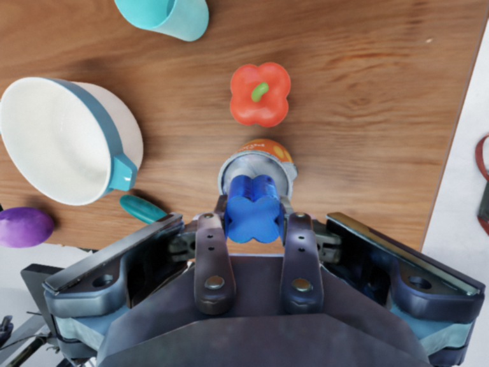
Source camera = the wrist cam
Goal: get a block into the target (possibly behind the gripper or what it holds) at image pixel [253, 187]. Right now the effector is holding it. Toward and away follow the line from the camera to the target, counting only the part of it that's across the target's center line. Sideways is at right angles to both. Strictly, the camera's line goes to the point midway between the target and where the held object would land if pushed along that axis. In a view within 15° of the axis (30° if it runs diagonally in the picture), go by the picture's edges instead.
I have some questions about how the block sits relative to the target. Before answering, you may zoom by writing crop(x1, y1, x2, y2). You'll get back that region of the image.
crop(190, 140, 330, 280)
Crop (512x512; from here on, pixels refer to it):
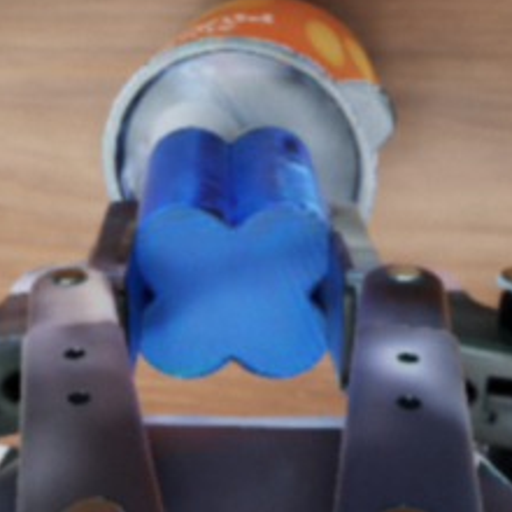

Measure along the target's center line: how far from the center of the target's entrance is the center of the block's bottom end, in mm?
5.5 mm

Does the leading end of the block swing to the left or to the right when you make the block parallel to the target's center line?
Right

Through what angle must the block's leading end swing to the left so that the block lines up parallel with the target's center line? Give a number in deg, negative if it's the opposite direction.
-11

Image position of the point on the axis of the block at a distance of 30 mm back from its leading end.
(231, 268)

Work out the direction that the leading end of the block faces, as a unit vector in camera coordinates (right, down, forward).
[0.02, -0.38, 0.92]

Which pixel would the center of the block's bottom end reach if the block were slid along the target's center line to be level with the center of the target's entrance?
(233, 192)

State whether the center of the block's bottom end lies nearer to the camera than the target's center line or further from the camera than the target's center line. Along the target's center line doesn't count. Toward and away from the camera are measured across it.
Further

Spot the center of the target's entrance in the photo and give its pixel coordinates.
(233, 174)

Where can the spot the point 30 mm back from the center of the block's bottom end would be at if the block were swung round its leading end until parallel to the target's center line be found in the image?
(200, 265)

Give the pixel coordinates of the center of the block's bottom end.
(229, 202)

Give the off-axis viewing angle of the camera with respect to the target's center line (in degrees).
25 degrees
